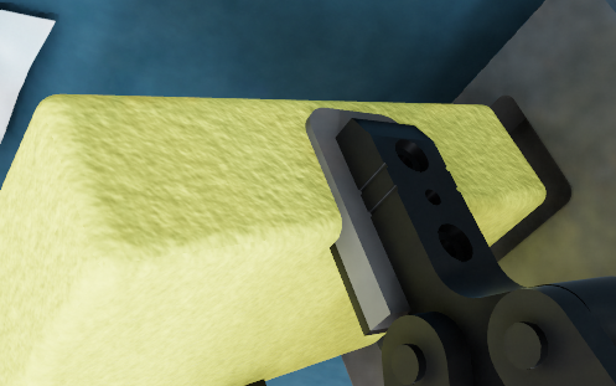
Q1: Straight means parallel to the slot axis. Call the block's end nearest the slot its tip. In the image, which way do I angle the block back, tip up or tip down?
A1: Tip down

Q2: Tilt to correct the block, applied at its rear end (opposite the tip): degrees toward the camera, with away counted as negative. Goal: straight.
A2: -3°

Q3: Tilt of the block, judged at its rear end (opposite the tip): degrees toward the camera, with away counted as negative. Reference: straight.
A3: 3°

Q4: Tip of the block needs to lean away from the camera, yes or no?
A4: No

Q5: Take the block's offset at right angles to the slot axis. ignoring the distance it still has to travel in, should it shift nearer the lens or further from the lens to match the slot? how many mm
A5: nearer the lens, 1 mm

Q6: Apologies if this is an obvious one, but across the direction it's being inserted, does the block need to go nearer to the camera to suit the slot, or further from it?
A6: nearer
